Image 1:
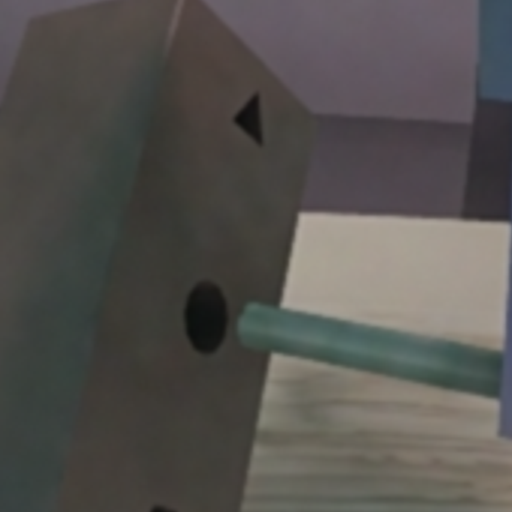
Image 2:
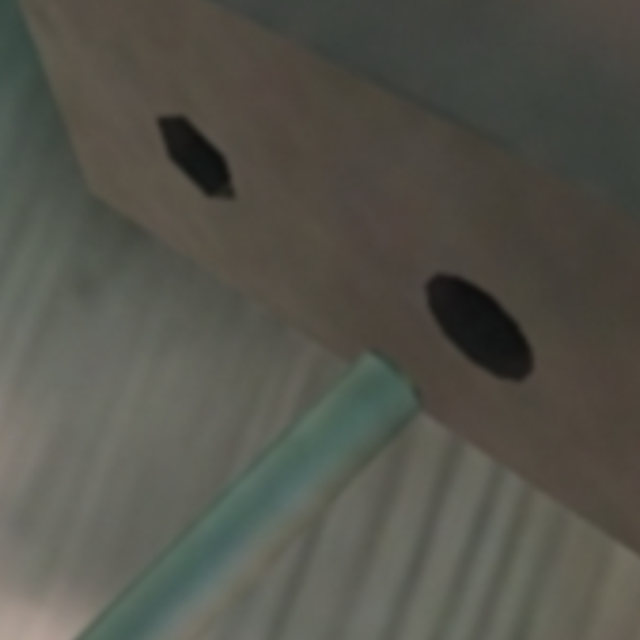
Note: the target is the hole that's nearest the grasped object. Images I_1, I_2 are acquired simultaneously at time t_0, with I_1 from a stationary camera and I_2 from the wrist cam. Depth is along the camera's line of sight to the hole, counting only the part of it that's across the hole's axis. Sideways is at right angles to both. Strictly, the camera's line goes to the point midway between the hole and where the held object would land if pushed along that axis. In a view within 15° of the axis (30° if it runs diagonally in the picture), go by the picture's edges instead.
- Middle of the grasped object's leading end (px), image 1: (244, 323)
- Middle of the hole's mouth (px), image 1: (206, 317)
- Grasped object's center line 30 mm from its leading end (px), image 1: (446, 364)
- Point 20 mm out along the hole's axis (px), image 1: (325, 317)
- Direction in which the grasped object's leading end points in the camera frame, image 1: [-0.91, -0.21, 0.34]
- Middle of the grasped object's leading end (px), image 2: (398, 374)
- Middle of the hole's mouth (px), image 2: (478, 328)
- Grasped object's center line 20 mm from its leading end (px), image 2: (204, 571)
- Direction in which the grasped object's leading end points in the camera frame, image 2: [0.69, -0.64, 0.33]
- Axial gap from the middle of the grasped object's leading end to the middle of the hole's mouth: 7.8 mm
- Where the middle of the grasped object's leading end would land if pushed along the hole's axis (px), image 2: (462, 309)
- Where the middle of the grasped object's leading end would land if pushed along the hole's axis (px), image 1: (199, 323)

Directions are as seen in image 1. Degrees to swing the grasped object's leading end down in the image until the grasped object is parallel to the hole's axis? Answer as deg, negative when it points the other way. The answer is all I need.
10

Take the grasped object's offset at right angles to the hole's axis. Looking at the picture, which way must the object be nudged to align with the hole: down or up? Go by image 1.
Up

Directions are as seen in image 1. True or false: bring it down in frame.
False

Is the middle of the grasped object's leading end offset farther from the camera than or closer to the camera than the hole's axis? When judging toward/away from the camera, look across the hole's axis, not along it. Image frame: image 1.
Closer

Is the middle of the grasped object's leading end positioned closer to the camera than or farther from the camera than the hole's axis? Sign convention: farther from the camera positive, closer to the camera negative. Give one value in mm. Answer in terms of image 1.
-1.7

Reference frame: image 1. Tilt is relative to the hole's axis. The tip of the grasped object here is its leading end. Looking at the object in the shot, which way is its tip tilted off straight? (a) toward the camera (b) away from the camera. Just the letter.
a

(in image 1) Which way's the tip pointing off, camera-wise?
Toward the camera.

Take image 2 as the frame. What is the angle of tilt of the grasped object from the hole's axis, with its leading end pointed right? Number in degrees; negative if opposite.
0

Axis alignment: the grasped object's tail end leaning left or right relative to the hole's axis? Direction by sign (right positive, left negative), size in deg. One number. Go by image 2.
0
